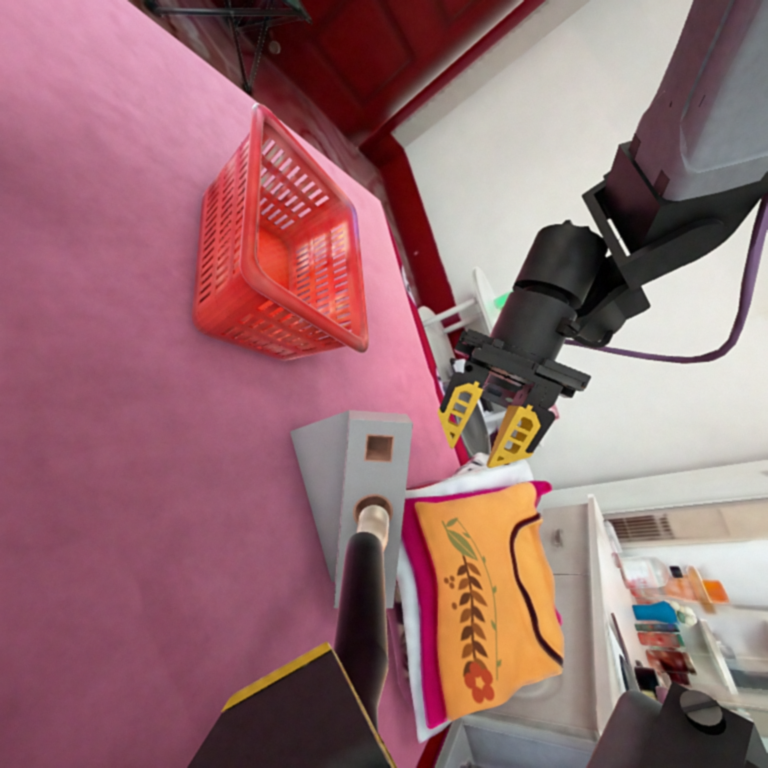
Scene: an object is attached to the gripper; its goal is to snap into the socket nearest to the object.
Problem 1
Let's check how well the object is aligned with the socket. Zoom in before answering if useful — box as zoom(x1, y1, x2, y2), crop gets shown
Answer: zoom(280, 460, 440, 620)
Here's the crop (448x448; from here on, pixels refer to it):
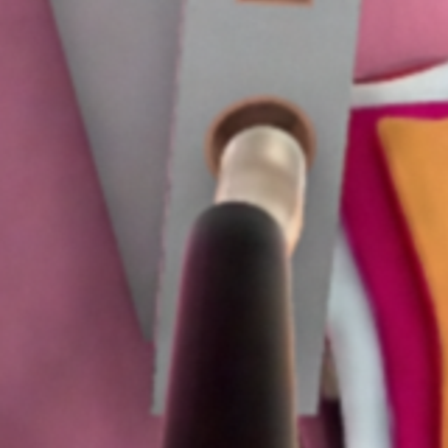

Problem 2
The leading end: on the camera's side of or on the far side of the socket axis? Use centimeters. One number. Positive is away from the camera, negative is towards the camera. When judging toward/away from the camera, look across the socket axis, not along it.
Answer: 0.03

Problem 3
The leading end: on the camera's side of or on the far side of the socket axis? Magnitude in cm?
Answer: Far side, 0.03 cm

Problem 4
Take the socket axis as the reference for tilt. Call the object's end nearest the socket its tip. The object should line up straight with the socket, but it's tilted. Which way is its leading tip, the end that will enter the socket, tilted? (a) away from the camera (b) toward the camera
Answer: a

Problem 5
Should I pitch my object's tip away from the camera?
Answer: No.

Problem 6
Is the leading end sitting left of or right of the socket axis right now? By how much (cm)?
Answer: 0.00 cm

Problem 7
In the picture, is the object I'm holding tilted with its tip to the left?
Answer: No

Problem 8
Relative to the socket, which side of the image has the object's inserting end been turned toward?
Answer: Right
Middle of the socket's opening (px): (260, 146)
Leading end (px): (263, 163)
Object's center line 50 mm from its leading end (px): (261, 272)
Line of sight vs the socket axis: 29 degrees
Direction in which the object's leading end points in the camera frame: [-0.02, -0.10, 1.00]
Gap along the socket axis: 0.83 cm
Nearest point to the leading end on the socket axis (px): (262, 161)
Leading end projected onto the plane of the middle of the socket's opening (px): (260, 147)
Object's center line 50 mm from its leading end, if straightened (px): (278, 279)
